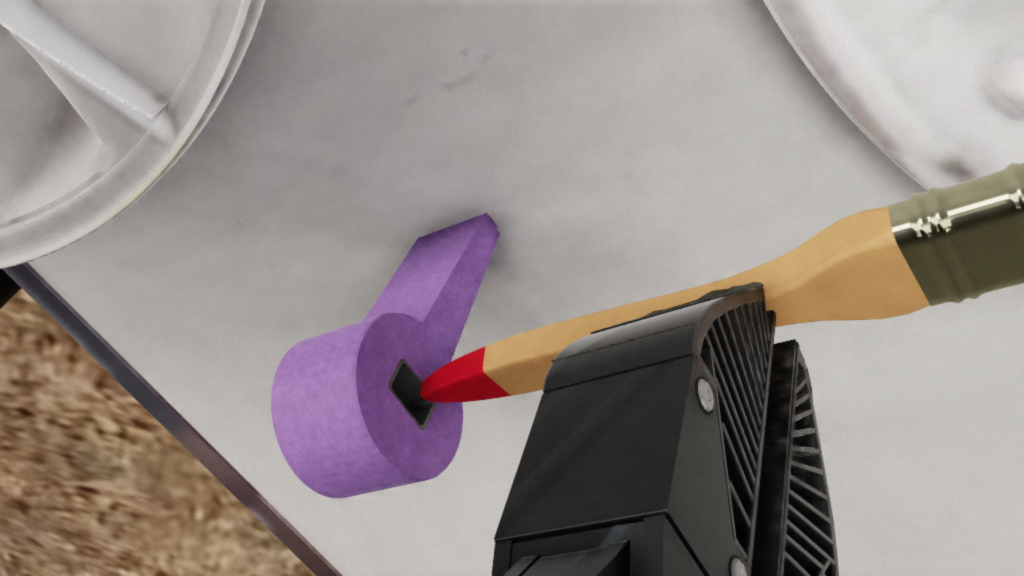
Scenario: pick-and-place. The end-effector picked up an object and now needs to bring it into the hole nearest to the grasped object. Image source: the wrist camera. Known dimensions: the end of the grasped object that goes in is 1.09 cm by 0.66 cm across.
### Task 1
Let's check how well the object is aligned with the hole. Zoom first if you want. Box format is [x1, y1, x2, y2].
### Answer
[300, 280, 550, 530]
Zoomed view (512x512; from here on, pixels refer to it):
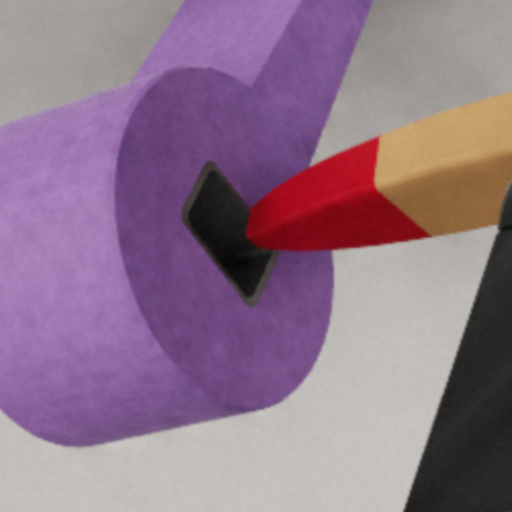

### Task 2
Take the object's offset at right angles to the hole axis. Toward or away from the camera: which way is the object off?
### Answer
Away from the camera

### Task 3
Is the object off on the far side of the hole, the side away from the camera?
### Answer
Yes

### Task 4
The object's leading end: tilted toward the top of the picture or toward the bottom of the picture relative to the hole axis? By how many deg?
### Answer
0.1° down

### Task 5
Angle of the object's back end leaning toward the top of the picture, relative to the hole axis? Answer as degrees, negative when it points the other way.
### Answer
+0.1

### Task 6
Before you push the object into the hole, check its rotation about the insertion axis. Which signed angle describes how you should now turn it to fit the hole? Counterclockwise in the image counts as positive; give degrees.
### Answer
-17.0°

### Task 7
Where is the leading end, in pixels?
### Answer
(256, 228)

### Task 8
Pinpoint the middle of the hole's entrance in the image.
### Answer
(231, 233)

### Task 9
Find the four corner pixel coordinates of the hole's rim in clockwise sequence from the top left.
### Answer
(212, 165), (274, 248), (250, 302), (185, 218)

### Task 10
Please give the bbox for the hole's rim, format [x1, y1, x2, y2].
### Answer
[185, 165, 274, 302]

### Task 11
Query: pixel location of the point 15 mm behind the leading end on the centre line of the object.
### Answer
(369, 196)

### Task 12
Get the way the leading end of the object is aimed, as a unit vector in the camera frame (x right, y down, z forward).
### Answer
[-0.83, 0.27, 0.49]

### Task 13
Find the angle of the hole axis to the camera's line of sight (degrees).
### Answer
53.4

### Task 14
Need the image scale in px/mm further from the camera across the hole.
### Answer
5.7

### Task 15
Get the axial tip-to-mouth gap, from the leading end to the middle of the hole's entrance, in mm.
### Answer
0

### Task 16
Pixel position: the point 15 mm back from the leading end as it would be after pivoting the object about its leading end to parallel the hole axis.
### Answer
(369, 197)
